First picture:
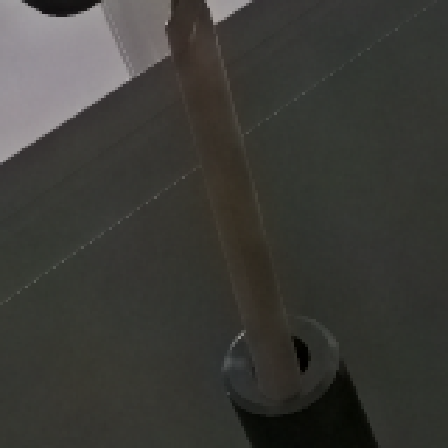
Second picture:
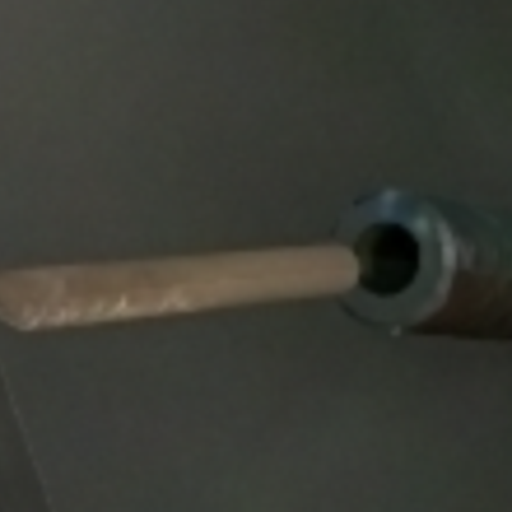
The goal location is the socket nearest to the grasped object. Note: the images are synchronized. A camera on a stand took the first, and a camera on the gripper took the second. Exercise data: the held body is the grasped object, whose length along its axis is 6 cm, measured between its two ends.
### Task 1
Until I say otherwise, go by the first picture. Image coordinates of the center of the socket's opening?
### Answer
(278, 360)
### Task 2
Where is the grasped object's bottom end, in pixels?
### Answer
(281, 384)
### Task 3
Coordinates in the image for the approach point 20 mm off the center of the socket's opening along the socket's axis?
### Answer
(183, 139)
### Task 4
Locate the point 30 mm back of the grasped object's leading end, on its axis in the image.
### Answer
(191, 30)
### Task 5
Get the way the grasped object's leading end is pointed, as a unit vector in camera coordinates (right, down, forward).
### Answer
[0.16, 0.56, 0.81]
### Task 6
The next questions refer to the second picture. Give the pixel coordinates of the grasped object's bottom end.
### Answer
(338, 268)
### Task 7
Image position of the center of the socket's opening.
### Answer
(386, 258)
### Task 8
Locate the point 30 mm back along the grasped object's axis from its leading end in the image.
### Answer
(19, 301)
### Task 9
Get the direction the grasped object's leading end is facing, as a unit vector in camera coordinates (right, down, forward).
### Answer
[0.45, 0.08, 0.89]
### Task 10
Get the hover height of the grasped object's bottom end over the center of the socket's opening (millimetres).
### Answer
0.8 mm
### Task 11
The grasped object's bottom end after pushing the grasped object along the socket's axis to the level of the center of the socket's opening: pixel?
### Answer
(345, 269)
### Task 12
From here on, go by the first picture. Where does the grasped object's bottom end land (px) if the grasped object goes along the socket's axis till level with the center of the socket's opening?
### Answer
(284, 392)
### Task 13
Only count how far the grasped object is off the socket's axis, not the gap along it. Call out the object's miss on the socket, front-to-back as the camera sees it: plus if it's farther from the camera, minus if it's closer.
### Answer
-2.1 mm
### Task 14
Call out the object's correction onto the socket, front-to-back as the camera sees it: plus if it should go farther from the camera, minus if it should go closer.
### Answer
+2.1 mm
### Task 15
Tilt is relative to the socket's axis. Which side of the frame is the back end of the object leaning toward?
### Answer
Right
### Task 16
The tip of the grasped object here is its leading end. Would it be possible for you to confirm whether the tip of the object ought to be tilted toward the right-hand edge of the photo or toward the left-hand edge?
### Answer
It ought to be tilted toward the right-hand edge.
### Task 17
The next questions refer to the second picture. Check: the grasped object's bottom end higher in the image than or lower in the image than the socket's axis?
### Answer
lower
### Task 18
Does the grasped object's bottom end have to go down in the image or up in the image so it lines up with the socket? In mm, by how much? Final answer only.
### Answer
up, 0.8 mm
